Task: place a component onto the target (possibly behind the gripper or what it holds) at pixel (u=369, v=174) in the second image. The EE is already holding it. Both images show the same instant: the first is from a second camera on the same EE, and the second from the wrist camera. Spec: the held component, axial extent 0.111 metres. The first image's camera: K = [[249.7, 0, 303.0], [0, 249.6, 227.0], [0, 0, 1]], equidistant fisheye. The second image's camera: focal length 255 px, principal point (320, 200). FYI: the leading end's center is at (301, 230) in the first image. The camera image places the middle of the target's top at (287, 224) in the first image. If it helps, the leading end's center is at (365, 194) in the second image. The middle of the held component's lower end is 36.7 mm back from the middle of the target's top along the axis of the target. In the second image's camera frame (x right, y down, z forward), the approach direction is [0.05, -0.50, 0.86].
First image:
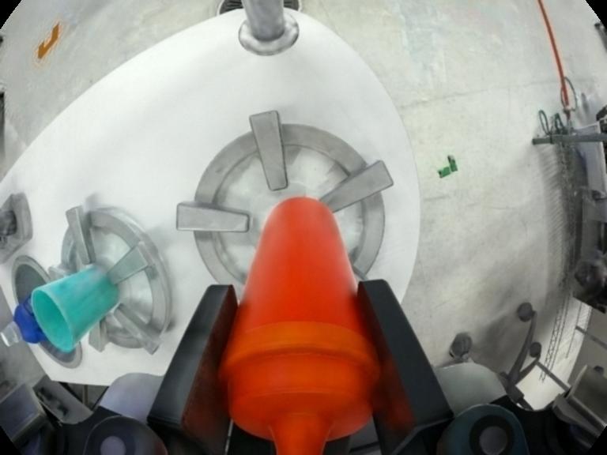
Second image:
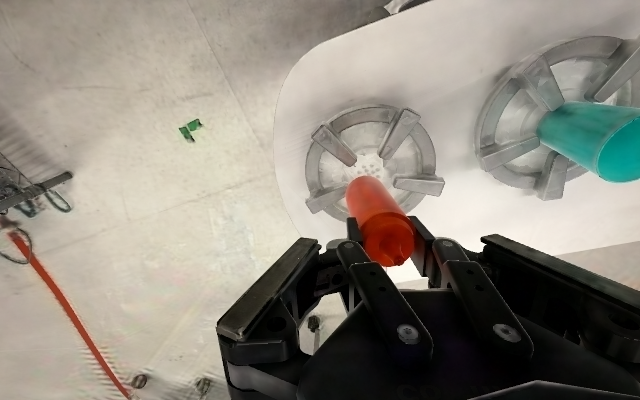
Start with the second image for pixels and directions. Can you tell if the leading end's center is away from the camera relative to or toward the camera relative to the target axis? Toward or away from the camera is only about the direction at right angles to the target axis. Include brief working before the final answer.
Leading end at (365, 194), target at (369, 174)
Gap along the axis ≈ 36.7 mm
Pushed straight on, it lands at (361, 177)
Its miss has a component of 0.9 px away from the camera
Scale that way ≈ 0.89 px/mm
Offset = 0.9 / 0.89 = 1.0 mm
=> Away

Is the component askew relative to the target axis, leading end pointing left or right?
Left

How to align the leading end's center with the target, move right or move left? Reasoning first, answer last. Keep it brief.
Leading end at (365, 194), target at (369, 174)
Gap along the axis ≈ 36.7 mm
Pushed straight on, it lands at (361, 177)
Its miss has a component of 8.3 px left
Scale that way ≈ 1.0 px/mm
Offset = 8.3 / 1.0 = 8.3 mm
=> Right

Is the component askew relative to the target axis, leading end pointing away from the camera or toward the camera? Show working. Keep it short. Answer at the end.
Leading end at (365, 194)
50 mm back along its center line: (375, 214)
If it were straight, that would be at (372, 227)
The difference has a component of 11.5 px toward the camera
At about 1.13 px/mm, that's 11.5 / 1.13 = 10.2 mm
Its rear end leans asin(10.2 / 50) = 12° that way, so its leading end points away from the camera
=> Away
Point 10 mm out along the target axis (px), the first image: (287, 227)
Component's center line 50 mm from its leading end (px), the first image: (301, 294)
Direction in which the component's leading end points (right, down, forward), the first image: [-0.01, -0.40, 0.92]
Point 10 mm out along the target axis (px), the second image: (370, 178)
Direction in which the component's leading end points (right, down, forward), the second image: [0.02, -0.30, 0.95]
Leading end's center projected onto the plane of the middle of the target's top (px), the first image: (299, 219)

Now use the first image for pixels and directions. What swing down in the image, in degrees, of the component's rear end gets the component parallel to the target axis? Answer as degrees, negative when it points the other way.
-13

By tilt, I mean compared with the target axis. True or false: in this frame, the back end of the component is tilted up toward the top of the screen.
False
